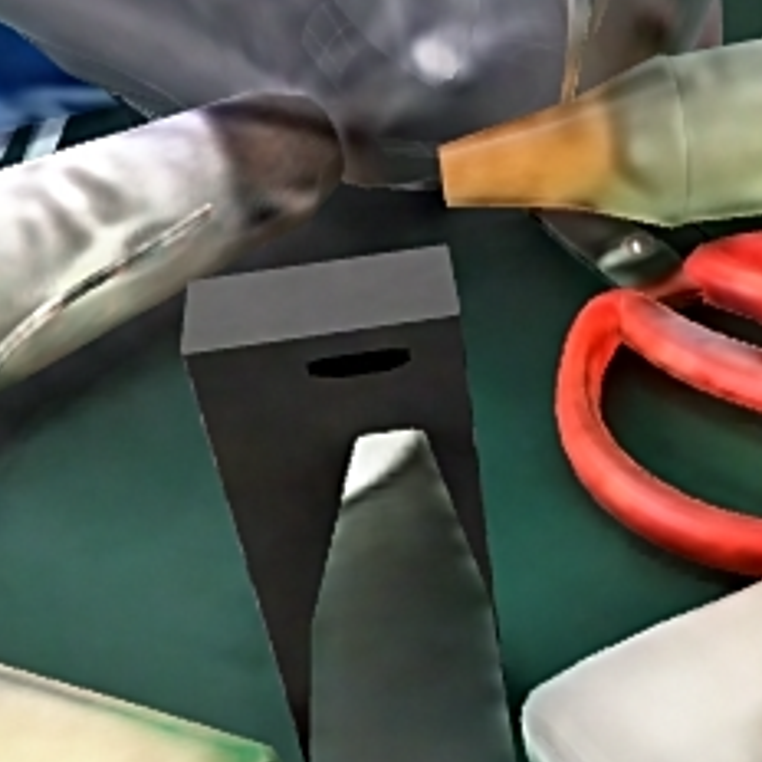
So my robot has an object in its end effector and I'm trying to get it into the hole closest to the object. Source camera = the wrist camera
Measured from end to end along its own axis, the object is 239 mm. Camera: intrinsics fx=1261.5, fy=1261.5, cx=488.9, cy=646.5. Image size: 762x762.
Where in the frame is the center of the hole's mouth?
(359, 364)
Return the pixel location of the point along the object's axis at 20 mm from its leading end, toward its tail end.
(403, 539)
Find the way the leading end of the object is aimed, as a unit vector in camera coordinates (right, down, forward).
[-0.13, -0.68, 0.72]
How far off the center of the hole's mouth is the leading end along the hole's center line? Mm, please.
2 mm
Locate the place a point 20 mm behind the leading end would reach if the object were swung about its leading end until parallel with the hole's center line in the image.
(401, 540)
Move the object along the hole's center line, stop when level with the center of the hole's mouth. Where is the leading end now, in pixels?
(389, 428)
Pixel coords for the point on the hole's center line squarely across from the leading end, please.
(359, 373)
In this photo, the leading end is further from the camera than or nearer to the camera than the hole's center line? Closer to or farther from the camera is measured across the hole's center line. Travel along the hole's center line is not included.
further
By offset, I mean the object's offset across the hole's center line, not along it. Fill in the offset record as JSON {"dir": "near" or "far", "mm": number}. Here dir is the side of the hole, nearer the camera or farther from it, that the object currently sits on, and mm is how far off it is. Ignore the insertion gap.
{"dir": "far", "mm": 9}
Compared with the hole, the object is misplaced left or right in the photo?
Right
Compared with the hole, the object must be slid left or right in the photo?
Left
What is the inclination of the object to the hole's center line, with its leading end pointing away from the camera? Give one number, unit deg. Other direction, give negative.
1
